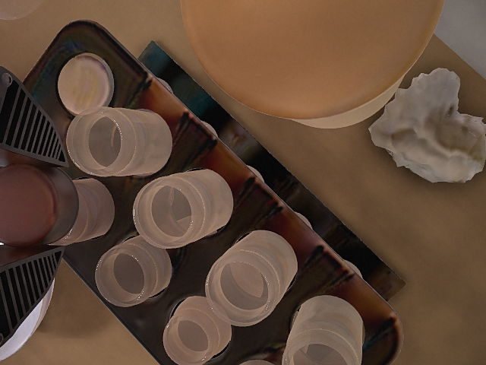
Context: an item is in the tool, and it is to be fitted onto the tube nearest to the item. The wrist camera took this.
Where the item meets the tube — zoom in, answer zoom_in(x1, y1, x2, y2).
zoom_in(0, 110, 210, 320)
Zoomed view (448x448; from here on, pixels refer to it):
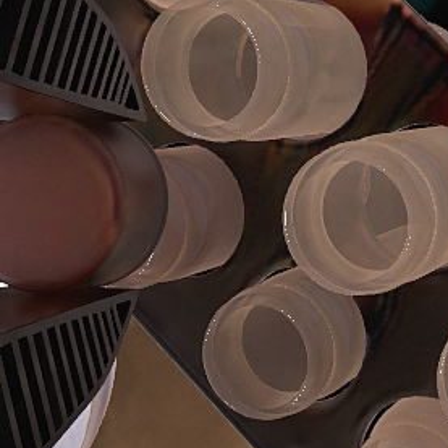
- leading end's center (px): (87, 200)
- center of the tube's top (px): (105, 227)
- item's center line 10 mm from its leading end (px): (55, 202)
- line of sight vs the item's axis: 30.1 degrees
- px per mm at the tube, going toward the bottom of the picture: 5.0
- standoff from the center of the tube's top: 20 mm
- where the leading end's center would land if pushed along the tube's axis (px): (155, 188)
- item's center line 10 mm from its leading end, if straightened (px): (48, 207)

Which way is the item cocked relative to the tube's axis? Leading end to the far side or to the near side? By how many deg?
8.2 degrees to the far side

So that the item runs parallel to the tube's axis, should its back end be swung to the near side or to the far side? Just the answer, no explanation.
far side

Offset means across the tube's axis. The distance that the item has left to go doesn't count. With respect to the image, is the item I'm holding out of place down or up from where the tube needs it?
up

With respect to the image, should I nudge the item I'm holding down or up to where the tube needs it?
down

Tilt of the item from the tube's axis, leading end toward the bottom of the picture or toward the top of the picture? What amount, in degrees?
3.6 degrees down

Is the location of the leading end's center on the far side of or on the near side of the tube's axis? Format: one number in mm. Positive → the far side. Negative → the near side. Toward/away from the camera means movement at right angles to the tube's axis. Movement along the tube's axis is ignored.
-13

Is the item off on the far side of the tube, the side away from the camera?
No
